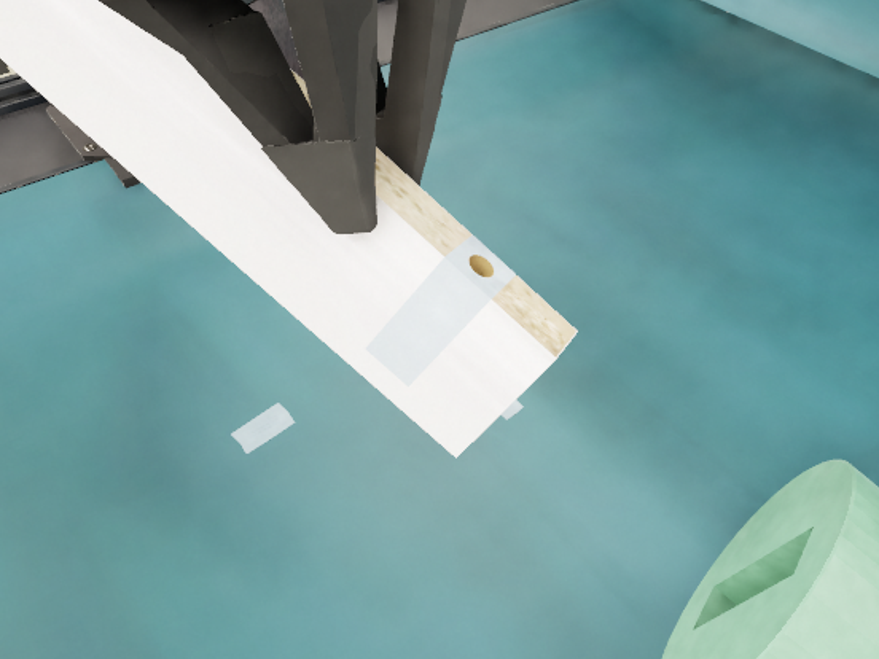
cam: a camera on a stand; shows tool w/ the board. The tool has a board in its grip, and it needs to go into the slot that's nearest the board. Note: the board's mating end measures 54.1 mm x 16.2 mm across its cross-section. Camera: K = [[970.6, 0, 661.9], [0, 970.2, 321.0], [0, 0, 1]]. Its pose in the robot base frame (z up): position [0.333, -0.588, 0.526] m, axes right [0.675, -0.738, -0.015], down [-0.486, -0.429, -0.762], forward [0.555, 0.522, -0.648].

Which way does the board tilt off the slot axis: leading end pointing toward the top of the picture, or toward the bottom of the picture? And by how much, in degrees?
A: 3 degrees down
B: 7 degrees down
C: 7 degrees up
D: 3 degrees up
A
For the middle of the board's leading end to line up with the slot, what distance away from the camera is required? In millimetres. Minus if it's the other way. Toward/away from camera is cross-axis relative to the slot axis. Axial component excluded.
-2
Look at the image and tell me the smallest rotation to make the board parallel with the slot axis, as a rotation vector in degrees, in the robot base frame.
[-4, -2, 1]
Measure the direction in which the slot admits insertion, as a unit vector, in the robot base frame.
[0.25, -0.80, -0.54]
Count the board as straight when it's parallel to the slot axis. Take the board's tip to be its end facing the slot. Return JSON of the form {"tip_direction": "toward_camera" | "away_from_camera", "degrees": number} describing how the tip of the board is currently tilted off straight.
{"tip_direction": "away_from_camera", "degrees": 3}
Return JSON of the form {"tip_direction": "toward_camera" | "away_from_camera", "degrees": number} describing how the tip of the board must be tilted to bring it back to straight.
{"tip_direction": "toward_camera", "degrees": 3}
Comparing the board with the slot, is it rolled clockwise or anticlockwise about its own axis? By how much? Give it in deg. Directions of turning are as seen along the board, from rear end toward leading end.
14 degrees anticlockwise
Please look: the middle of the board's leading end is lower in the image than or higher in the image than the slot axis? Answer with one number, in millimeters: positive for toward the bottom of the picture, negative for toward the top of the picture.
1
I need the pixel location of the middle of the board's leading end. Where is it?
(515, 396)
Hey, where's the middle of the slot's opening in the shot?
(750, 580)
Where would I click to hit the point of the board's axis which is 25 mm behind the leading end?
(452, 339)
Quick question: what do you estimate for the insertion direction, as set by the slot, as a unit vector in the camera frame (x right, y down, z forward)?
[0.77, 0.63, 0.07]
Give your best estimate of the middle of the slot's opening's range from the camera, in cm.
30.4 cm
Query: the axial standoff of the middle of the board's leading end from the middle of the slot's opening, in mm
90
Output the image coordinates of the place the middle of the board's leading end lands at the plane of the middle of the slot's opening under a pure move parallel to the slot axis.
(747, 581)
